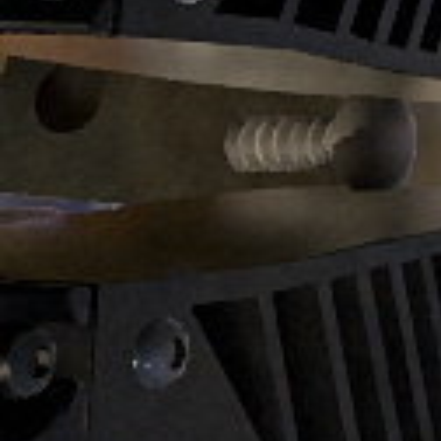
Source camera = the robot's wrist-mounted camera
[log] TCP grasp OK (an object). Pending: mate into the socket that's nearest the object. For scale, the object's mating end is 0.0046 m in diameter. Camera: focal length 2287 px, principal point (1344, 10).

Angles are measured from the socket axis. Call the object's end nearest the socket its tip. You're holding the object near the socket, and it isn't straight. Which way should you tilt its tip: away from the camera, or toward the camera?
away

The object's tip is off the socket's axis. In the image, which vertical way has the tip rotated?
Down

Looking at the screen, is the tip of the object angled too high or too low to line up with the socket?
Too low

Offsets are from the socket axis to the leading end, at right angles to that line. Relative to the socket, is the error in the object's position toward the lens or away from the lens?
Toward the lens
